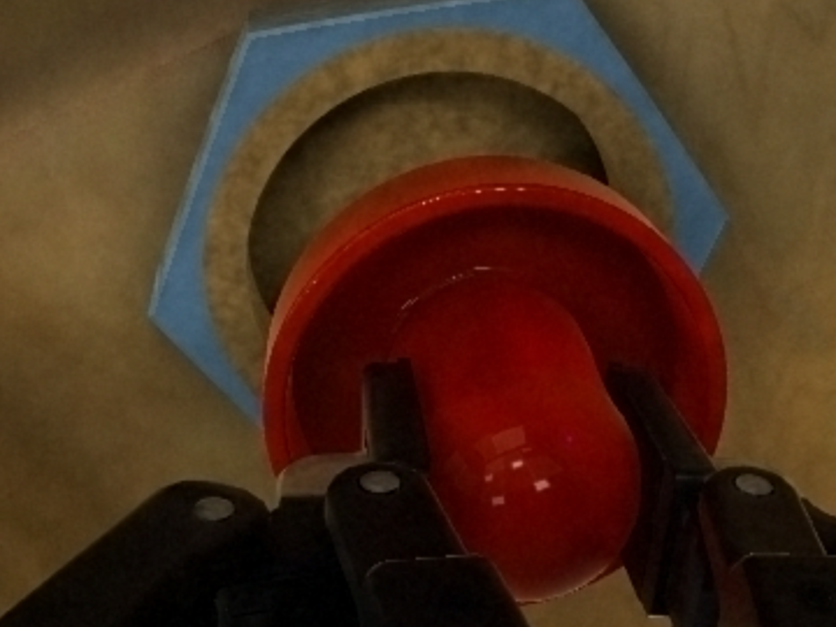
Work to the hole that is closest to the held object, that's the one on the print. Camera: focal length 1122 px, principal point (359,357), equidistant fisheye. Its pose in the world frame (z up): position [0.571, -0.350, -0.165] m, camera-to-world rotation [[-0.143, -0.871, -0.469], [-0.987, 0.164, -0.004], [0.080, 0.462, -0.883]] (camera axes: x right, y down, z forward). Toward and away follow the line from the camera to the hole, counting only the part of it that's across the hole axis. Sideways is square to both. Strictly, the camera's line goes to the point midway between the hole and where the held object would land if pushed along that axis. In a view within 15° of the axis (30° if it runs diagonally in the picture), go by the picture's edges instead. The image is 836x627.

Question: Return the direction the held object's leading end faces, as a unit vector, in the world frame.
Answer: [-0.09, -0.04, -1.00]

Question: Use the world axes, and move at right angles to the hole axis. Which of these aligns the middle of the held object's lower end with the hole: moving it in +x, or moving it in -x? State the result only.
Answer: +x

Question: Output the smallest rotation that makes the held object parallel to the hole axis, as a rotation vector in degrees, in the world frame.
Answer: [2, -5, 0]

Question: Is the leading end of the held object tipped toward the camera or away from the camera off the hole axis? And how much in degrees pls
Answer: away, 5 degrees

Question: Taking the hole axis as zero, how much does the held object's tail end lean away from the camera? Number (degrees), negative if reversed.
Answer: -5

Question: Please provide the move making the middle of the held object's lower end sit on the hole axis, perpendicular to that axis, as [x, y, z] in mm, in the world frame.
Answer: [7.5, 1.9, 0.0]

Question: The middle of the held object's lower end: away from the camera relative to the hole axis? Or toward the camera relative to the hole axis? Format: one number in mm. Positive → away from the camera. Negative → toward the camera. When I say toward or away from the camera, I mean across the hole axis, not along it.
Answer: 7.7

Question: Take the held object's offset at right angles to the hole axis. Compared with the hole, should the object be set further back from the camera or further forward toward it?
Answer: Further forward
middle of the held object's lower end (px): (485,366)
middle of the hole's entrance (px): (445,265)
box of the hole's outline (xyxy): [245, 71, 636, 436]
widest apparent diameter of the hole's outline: 394 px
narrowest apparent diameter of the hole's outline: 358 px
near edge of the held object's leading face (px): (409,168)
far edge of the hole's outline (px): (505,422)
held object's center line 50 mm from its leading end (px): (535,518)
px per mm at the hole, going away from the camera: 4.8
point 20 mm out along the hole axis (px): (463,310)
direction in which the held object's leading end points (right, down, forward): [-0.03, -0.39, 0.92]
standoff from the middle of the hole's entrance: 27.5 mm
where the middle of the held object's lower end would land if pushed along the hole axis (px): (459,299)
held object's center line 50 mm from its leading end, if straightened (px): (550,542)
